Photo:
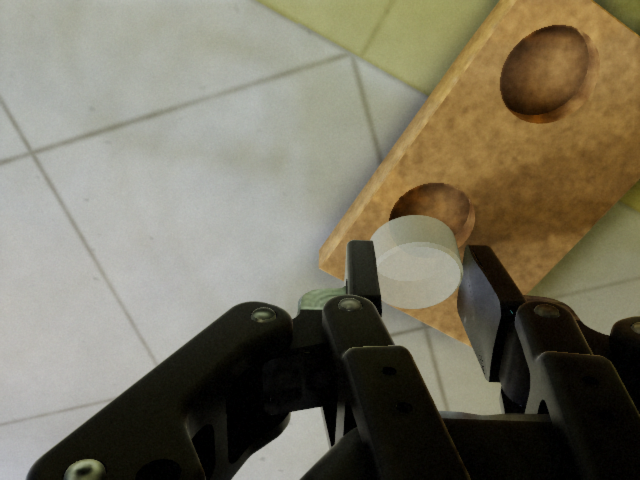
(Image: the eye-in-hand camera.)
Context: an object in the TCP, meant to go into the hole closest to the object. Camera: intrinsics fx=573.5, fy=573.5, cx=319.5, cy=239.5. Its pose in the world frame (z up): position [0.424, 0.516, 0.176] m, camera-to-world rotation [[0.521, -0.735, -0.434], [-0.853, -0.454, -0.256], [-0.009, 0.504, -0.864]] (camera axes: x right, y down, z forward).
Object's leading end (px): x=411, y=249
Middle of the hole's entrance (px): x=431, y=221
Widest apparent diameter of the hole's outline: 87 px
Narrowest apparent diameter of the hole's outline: 74 px
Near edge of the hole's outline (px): x=421, y=184
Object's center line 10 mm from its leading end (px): x=415, y=272
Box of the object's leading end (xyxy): [367, 215, 456, 281]
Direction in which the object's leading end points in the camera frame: [0.01, -0.65, 0.76]
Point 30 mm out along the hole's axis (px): x=448, y=273
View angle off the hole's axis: 30°
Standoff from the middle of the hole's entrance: 13.2 mm
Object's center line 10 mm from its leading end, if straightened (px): x=416, y=267

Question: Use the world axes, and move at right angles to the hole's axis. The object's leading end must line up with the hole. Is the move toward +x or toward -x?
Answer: +x

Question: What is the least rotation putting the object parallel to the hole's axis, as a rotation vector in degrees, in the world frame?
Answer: [-5, 9, 0]

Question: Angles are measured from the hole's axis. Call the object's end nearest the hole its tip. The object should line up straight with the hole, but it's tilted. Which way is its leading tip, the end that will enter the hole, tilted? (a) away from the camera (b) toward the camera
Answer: b

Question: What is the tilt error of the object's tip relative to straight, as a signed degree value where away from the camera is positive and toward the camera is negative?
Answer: -10°

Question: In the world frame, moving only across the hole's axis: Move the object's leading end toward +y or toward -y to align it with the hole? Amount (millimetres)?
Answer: 5.5 mm -y

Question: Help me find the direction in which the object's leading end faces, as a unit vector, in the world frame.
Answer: [0.15, 0.09, -0.98]

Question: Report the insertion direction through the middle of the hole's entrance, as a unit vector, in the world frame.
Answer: [0.00, 0.00, -1.00]
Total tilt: 10°
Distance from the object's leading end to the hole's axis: 8.4 mm
